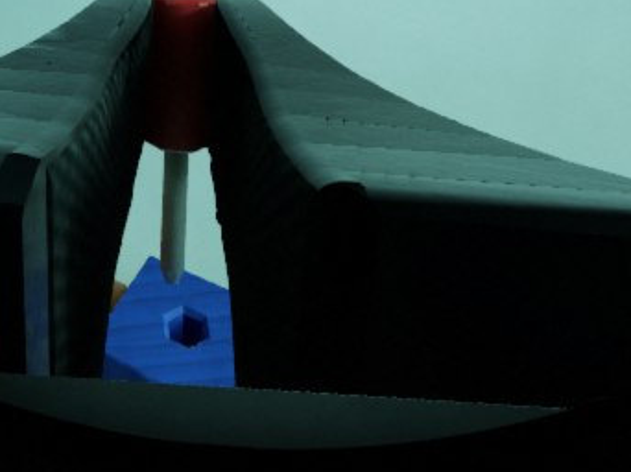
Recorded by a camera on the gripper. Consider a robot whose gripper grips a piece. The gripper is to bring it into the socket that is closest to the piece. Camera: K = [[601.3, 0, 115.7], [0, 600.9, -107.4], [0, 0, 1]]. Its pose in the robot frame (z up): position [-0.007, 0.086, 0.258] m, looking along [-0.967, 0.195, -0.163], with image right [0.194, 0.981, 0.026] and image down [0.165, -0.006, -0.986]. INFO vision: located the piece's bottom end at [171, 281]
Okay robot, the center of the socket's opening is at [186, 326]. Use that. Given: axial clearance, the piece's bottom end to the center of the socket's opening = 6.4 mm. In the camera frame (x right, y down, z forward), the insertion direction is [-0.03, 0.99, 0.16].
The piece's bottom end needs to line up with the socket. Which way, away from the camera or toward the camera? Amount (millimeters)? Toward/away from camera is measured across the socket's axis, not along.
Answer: toward, 1.6 mm
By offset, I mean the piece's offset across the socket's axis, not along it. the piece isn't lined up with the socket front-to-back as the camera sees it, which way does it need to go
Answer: forward, toward the camera
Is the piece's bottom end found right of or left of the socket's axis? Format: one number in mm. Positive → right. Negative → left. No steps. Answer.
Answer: -2.8
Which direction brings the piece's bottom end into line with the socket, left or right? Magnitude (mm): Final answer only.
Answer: right, 2.8 mm
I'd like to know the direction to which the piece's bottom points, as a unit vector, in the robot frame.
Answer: [0.14, -0.04, -0.99]
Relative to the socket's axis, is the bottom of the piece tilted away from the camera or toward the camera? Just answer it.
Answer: toward
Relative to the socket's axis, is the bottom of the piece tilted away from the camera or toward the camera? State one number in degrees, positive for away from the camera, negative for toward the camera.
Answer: -9
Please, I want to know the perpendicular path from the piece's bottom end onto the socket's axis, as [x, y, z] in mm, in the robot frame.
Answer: [2.4, 2.1, 0.0]
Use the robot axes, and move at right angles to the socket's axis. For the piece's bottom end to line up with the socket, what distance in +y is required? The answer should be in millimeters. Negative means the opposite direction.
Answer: 2.1
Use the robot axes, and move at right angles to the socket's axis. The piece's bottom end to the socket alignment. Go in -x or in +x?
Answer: +x
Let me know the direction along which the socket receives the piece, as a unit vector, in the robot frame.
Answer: [0.00, 0.00, -1.00]
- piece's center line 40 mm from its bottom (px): [180, 40]
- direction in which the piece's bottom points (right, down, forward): [-0.04, 1.00, 0.01]
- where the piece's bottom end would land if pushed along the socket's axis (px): [169, 315]
